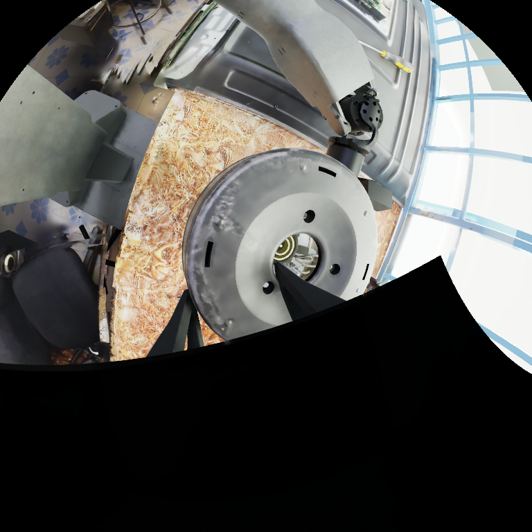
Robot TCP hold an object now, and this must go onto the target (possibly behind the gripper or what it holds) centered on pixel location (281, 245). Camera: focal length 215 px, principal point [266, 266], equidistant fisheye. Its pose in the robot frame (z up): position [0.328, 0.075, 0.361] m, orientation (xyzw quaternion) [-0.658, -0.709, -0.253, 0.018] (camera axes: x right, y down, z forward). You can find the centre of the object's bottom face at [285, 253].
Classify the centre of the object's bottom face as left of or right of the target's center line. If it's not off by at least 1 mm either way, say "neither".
left
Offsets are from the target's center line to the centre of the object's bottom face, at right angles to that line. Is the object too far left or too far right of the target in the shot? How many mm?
Left, 5 mm
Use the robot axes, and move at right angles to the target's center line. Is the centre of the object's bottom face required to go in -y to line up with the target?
no
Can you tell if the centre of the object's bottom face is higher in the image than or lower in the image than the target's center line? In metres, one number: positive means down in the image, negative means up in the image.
0.000
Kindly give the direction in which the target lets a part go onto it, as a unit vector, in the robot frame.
[0.00, 0.00, -1.00]
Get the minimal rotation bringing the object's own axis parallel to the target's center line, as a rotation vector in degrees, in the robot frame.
[0, 1, 0]
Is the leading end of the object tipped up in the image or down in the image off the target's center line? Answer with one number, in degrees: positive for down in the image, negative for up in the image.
1.1
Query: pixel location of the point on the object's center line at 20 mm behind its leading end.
[297, 260]
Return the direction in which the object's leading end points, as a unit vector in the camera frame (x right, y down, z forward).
[-0.37, -0.32, 0.88]
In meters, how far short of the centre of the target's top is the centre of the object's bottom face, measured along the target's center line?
0.019 m
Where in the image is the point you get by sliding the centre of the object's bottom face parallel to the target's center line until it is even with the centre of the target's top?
[275, 246]
